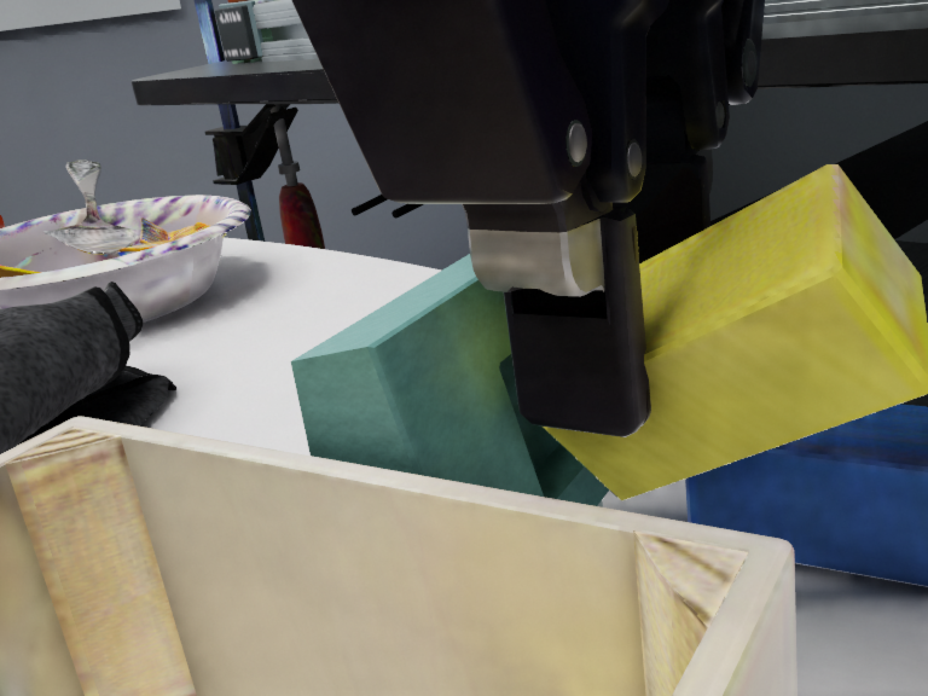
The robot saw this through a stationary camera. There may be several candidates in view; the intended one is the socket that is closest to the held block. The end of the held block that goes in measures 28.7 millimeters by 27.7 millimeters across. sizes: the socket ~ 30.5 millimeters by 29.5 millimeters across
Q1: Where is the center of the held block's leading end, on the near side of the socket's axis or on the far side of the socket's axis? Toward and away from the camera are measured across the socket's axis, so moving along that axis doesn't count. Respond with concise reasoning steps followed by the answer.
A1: Leading end at (584,404), socket at (558,403)
Gap along the axis ≈ 6.7 mm
Pushed straight in, it lands at (554,407)
Its miss has a component of 4.7 px to the near side
Scale that way ≈ 2.59 px/mm
Offset = 4.7 / 2.59 = 1.8 mm
Answer: near side

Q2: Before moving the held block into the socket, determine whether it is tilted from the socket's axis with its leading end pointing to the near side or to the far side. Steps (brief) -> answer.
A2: If it were straight, the held block would be seen about 62° from end-on
It's seen about 57° from end-on
Its rear end leans 62 - 57 = 5° to the near side, so its leading end points to the far side
Answer: far side

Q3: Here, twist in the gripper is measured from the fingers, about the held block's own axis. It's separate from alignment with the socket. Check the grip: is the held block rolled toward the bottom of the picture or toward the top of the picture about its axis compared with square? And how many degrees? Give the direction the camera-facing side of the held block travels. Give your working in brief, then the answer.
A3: Across its leading end, its midline runs from (537,357) to (629,447)
Square in the fingers, that would run from (547,341) to (621,466)
So it's rolled about 24° toward the bottom of the picture
Answer: down, 24°

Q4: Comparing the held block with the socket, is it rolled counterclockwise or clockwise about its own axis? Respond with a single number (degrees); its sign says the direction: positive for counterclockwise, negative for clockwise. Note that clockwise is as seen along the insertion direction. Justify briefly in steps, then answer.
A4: Across its leading end, its midline runs from (537,357) to (629,447)
Matched to the socket, that would run from (546,342) to (621,465)
So it's rolled about 23° counterclockwise
Answer: 23

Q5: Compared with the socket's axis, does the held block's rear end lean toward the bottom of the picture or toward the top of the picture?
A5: up

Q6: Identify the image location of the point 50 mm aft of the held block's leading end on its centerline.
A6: (828,295)

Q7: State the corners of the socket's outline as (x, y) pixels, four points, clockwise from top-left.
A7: (497,364), (567,307), (609,436), (548,509)

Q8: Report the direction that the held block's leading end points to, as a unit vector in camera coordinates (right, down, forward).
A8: [-0.70, 0.38, 0.61]

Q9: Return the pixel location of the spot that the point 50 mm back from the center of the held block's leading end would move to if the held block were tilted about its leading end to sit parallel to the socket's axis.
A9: (858,369)

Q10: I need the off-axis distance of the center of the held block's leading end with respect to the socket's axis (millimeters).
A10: 1.9 mm
